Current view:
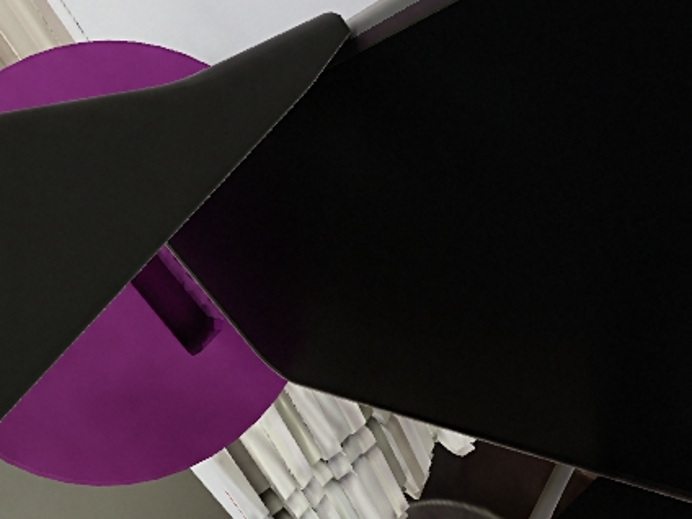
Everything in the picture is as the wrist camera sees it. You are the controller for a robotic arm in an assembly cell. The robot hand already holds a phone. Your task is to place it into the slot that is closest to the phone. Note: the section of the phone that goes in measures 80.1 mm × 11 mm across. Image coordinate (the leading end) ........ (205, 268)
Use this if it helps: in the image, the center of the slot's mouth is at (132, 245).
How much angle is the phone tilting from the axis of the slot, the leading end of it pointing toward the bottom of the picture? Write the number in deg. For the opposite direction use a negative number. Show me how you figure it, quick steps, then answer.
Leading end at (205, 268)
50 mm back along its center line: (302, 265)
If it were straight, that would be at (284, 267)
The difference has a component of 1.4 px toward the top of the picture
At about 4.74 px/mm, that's 1.4 / 4.74 = 0.3 mm
Its rear end leans asin(0.3 / 50) = 0° that way
Answer: 0
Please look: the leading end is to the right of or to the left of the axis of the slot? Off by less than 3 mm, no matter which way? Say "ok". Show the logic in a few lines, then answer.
Leading end at (205, 268), slot at (132, 245)
Gap along the axis ≈ 33.0 mm
Pushed straight in, it lands at (172, 269)
Its miss has a component of 40.5 px to the right
Scale that way ≈ 2.81 px/mm
Offset = 40.5 / 2.81 = 14.4 mm
Answer: Right
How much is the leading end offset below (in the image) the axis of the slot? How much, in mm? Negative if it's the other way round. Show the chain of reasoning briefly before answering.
Leading end at (205, 268), slot at (132, 245)
Gap along the axis ≈ 33.0 mm
Pushed straight in, it lands at (172, 269)
Its miss has a component of 22.8 px toward the bottom of the picture
Scale that way ≈ 2.95 px/mm
Offset = 22.8 / 2.95 = 7.7 mm
Answer: 7.7
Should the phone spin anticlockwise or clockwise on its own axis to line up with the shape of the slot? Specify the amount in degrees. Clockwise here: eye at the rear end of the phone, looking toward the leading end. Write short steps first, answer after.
Across its leading end, its midline runs from (132, 181) to (274, 352)
Matched to the slot, that would run from (134, 179) to (272, 354)
So it's rolled about 1° anticlockwise
Answer: Clockwise, 1°
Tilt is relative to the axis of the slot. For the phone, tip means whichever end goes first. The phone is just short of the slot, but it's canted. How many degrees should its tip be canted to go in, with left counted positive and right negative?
-5°
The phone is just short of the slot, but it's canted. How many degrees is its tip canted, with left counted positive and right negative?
+5°
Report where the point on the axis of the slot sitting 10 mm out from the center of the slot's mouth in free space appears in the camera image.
(139, 244)
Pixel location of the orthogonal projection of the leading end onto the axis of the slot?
(158, 241)
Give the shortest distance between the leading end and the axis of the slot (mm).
16.3 mm
